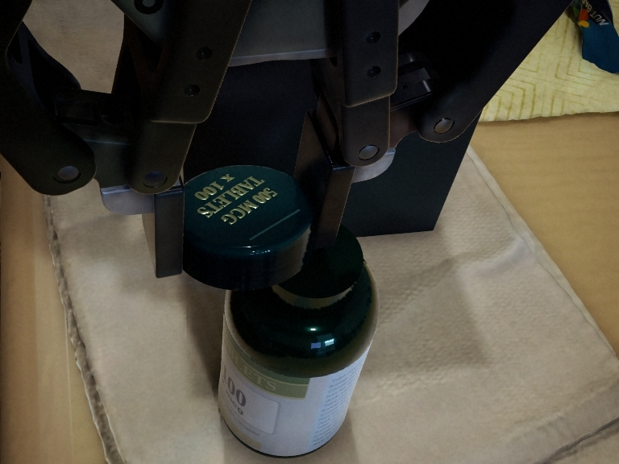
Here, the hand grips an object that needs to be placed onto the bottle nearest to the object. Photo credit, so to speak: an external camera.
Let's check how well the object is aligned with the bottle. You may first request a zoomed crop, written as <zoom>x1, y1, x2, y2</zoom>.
<zoom>100, 60, 480, 440</zoom>
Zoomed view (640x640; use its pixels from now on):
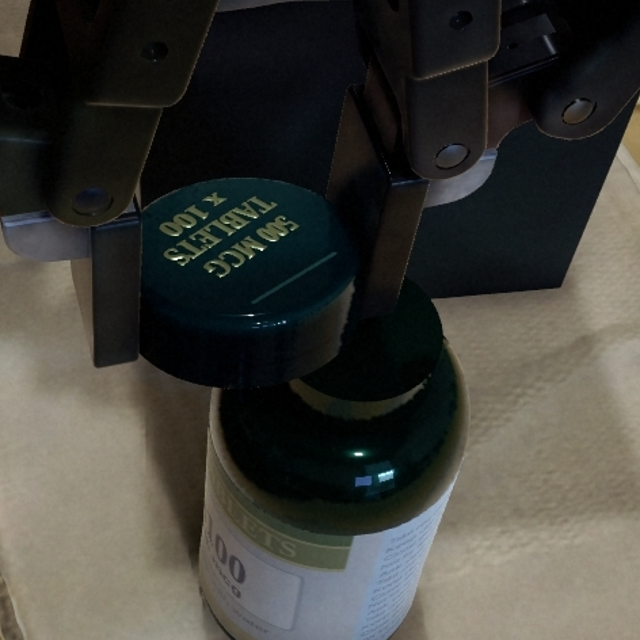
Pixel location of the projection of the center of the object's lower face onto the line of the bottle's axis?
(362, 305)
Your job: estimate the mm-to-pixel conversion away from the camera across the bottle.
4.6
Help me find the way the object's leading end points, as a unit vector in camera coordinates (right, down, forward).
[-0.03, 0.77, 0.64]
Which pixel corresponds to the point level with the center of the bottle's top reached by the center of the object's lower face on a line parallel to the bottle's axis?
(240, 331)
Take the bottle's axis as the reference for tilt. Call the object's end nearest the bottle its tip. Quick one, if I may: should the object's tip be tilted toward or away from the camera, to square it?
Away
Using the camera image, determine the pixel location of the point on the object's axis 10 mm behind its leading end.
(240, 262)
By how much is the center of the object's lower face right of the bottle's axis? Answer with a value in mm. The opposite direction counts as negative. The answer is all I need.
-20.2
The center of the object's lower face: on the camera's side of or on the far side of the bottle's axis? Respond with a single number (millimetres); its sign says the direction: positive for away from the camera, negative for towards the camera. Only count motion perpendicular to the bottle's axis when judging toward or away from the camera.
-4.4
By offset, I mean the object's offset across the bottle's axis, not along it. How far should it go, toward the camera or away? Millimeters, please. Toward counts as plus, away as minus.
-4.4 mm
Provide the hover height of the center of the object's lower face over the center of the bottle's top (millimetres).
6.6
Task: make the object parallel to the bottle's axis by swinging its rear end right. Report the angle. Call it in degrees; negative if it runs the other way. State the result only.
6
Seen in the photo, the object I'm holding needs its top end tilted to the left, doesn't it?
No
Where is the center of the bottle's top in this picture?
(358, 328)
